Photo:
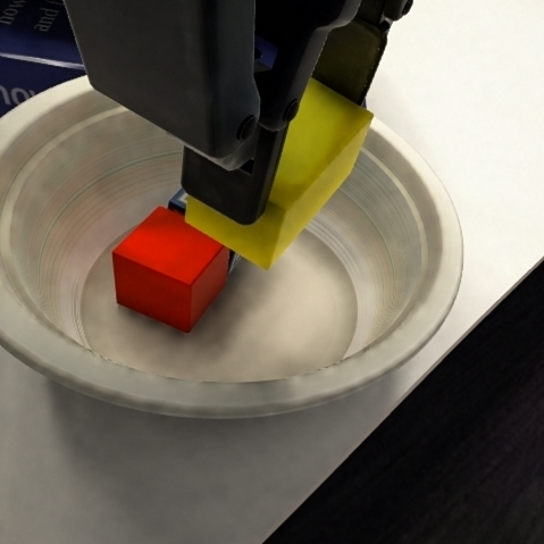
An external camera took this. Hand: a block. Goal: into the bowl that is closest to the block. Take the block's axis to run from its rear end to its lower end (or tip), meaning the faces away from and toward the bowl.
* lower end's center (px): (275, 195)
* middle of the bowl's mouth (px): (241, 197)
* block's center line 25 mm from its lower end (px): (290, 141)
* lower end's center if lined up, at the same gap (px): (242, 185)
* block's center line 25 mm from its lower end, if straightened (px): (285, 134)
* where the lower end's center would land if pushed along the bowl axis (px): (273, 206)
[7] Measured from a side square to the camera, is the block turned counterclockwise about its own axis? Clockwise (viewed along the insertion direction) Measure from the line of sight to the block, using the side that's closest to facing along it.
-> no
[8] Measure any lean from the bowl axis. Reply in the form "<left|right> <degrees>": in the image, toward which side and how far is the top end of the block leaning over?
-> right 4
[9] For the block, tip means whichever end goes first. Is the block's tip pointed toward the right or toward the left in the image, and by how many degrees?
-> Toward the left, 4°
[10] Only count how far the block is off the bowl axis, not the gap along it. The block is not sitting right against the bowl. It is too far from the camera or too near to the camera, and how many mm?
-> Too near to the camera, by 2 mm.
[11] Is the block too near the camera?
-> Yes
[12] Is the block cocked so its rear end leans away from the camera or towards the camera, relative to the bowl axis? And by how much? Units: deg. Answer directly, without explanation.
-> towards, 6°
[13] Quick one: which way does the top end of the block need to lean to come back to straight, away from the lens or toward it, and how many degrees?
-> Away from the lens, 6°
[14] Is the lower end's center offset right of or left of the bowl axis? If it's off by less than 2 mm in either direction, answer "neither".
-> right
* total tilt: 7°
